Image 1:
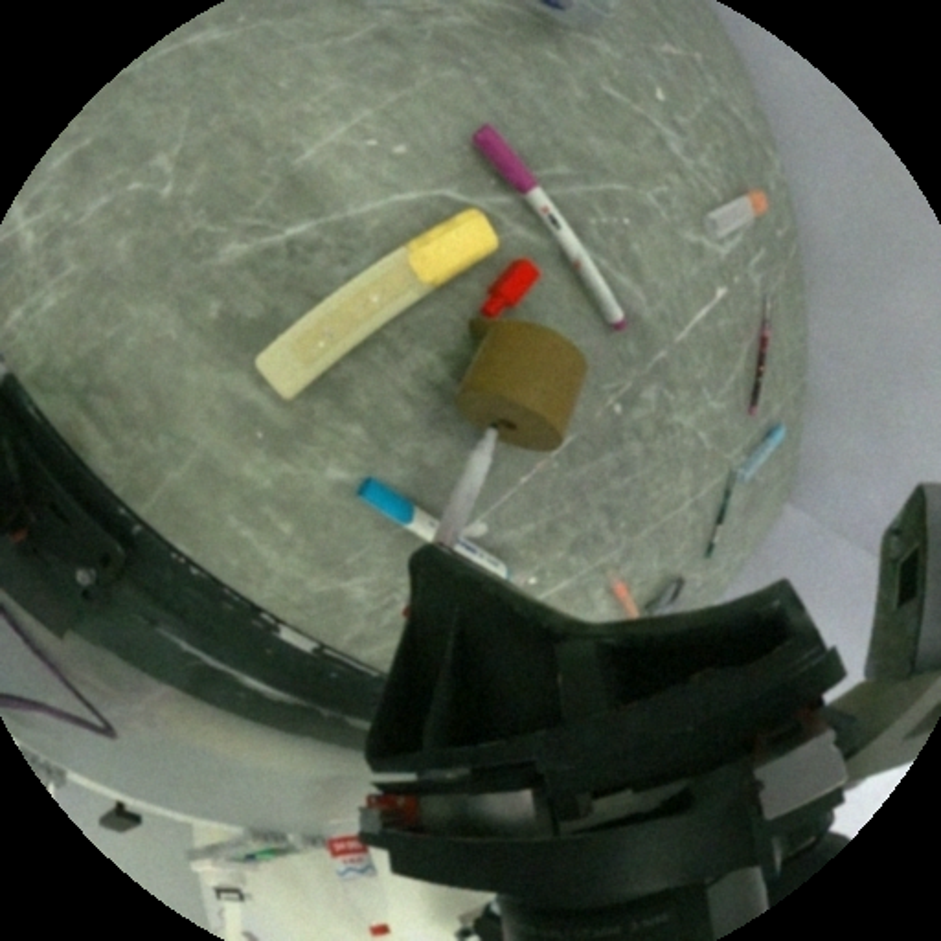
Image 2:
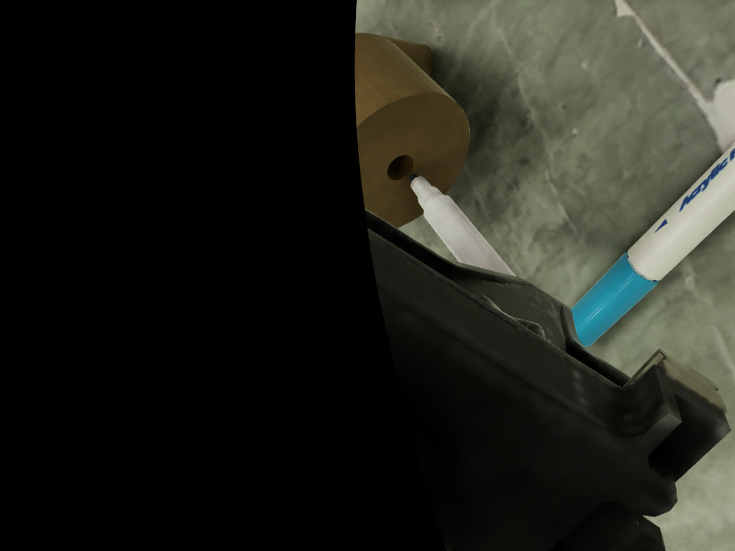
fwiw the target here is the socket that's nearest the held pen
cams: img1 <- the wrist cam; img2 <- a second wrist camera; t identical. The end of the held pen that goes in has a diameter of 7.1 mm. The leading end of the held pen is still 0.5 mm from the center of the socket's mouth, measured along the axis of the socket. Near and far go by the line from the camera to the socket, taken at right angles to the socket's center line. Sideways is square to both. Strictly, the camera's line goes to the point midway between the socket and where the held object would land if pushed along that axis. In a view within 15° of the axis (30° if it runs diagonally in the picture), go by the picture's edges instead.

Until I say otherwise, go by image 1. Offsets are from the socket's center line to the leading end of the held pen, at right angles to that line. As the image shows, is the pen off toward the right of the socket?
No
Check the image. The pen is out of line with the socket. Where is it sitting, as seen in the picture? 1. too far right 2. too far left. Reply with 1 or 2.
2
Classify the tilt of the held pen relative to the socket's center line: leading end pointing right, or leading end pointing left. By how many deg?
Left, 1 deg
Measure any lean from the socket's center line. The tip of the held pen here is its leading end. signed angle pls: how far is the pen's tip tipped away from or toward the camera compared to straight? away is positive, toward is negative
+3°
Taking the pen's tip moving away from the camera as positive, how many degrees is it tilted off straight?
3°
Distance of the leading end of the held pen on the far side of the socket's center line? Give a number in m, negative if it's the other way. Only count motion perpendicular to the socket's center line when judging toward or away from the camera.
0.004
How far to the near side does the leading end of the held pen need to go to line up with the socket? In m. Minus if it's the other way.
0.004
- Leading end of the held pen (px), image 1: [495, 423]
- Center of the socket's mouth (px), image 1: [507, 424]
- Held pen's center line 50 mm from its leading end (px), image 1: [448, 533]
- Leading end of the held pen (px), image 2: [412, 175]
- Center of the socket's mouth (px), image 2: [400, 167]
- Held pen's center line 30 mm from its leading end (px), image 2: [462, 239]
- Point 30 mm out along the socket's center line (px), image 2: [456, 230]
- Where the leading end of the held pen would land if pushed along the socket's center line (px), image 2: [411, 175]
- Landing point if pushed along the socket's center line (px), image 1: [496, 422]
